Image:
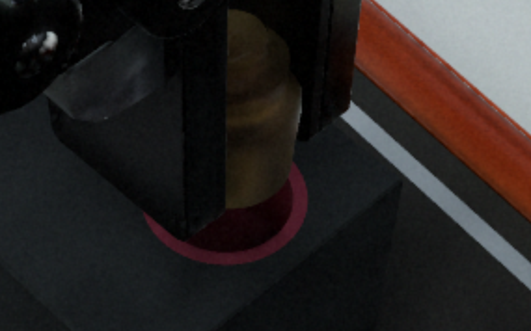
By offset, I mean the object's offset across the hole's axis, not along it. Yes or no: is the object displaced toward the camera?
Yes
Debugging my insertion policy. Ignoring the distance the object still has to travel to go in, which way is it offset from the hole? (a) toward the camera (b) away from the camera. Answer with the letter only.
a
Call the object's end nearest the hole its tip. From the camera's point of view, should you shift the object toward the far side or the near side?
The far side
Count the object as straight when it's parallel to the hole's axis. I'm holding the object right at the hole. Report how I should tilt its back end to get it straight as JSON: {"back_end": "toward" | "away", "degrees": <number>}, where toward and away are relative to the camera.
{"back_end": "away", "degrees": 2}
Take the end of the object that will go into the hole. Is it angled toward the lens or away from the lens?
Away from the lens
